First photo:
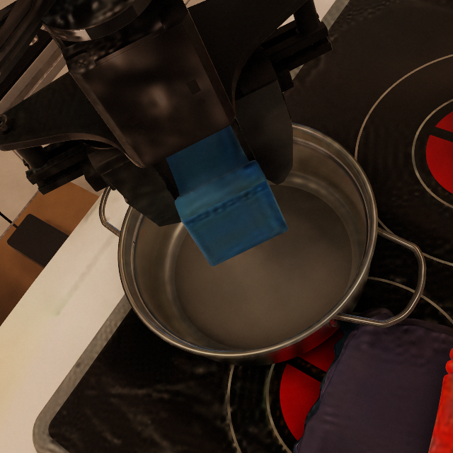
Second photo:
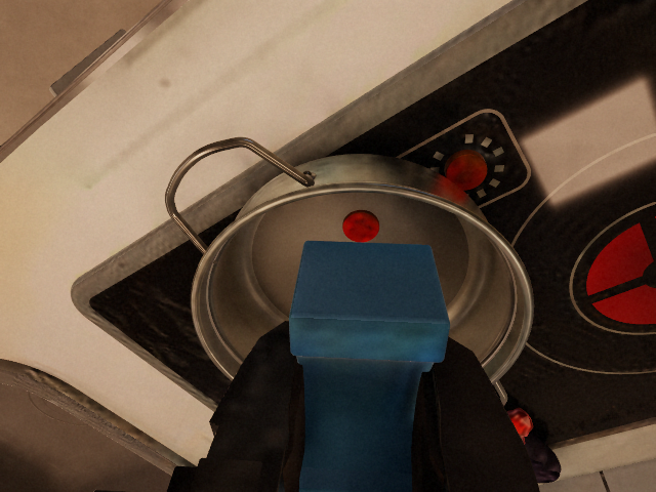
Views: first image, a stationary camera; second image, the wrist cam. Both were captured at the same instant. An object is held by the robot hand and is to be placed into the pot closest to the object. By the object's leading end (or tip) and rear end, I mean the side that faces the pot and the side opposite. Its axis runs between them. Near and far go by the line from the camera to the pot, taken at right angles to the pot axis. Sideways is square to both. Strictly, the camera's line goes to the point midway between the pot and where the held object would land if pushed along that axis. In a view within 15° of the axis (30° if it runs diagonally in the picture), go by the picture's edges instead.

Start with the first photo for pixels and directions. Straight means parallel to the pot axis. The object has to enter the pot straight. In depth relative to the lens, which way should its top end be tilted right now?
Toward the lens

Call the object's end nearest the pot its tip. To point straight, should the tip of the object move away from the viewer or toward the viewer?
away

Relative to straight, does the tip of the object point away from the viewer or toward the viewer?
toward

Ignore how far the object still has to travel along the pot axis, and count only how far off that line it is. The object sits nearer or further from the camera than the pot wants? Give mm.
Further, 10.1 mm.

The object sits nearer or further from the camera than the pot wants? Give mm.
Further, 10.1 mm.

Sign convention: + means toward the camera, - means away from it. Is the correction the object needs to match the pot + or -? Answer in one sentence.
The correction is +.
